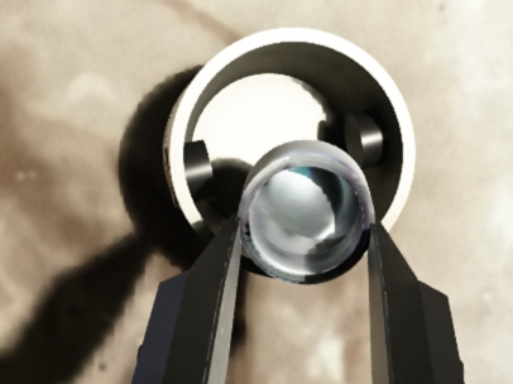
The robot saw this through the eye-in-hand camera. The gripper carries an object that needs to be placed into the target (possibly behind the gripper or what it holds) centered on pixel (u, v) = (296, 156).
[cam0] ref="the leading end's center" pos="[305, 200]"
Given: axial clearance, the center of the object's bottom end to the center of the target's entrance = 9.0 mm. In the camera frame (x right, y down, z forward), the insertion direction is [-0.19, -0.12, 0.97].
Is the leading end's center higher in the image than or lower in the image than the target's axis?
lower

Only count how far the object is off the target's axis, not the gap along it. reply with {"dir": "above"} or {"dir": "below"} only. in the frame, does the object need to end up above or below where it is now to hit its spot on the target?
{"dir": "above"}

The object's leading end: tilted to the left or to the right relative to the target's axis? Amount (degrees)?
right, 13°

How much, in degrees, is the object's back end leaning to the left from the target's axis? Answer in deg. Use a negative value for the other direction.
13

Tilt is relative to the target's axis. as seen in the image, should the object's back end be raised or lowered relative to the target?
it should be raised.

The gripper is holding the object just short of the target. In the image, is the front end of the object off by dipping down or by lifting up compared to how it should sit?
up

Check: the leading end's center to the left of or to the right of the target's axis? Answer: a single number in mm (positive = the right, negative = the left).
0.3

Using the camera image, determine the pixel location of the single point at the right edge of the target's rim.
[403, 155]

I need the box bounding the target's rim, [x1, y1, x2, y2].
[183, 40, 403, 267]

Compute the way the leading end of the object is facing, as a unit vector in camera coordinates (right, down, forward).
[0.05, -0.35, 0.93]

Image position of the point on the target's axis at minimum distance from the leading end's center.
[304, 156]

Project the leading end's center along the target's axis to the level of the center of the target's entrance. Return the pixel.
[297, 197]

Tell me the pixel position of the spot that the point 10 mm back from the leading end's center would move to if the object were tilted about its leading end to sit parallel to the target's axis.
[315, 203]

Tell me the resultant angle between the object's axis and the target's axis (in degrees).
19°
